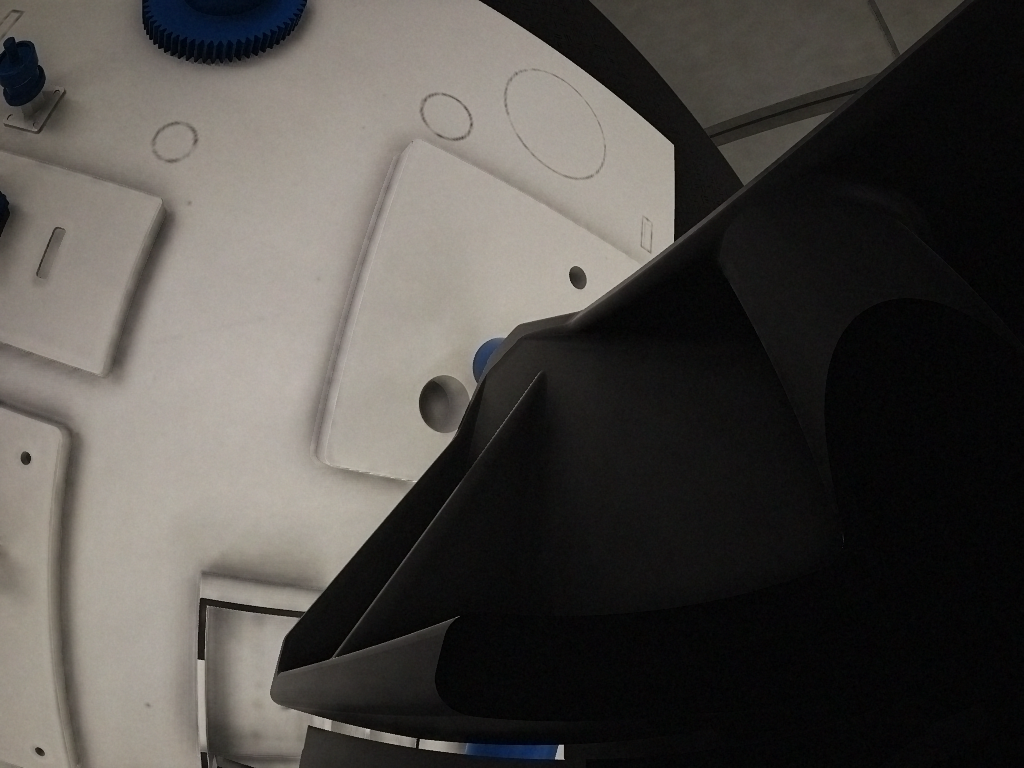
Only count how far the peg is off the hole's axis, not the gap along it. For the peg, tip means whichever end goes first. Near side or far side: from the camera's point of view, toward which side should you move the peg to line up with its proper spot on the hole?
Near side
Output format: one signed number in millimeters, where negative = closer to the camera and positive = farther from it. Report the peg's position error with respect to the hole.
9.5
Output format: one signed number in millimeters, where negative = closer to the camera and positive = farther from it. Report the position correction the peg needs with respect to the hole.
-9.5
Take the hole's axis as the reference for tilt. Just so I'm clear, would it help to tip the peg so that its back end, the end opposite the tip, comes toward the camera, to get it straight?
No
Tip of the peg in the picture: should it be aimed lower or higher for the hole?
lower
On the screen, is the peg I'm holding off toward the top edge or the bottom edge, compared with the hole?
top
